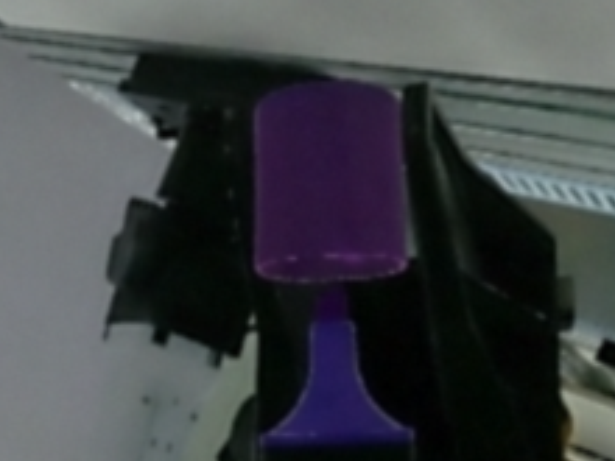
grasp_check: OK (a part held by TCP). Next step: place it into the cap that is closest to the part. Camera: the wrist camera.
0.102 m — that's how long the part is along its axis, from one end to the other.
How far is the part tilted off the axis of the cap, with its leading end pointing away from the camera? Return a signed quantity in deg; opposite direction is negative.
-5.9
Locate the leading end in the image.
(331, 286)
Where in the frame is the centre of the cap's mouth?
(331, 268)
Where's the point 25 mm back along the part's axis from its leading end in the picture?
(336, 426)
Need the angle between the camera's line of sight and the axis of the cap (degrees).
74.5°
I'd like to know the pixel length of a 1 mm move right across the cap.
5.6
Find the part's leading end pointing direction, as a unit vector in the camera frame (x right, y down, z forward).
[-0.04, -1.00, -0.03]
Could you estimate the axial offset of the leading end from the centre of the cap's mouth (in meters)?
0.0033 m
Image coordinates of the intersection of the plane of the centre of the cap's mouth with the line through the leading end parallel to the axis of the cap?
(331, 268)
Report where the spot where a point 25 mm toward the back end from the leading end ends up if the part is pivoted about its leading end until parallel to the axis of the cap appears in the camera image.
(334, 426)
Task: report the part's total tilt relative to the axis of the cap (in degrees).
6.0°
